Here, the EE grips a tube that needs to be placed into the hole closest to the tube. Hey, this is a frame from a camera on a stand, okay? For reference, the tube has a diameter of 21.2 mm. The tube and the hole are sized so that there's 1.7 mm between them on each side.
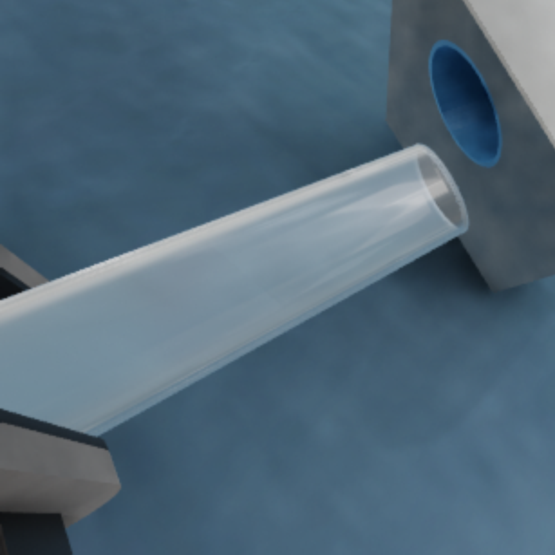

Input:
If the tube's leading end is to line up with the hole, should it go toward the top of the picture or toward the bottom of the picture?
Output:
Up

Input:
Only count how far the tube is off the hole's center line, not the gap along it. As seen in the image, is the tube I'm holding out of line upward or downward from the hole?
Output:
downward

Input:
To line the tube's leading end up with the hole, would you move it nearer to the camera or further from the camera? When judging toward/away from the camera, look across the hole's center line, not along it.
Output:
Nearer

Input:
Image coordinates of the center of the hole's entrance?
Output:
(463, 108)

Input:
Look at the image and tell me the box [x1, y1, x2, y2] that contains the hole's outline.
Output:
[431, 45, 498, 162]

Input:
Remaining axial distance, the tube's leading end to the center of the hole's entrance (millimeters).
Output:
9.9 mm

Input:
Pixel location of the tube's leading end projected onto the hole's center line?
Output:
(418, 123)

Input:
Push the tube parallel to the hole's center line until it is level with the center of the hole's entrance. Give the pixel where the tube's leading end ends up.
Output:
(481, 170)
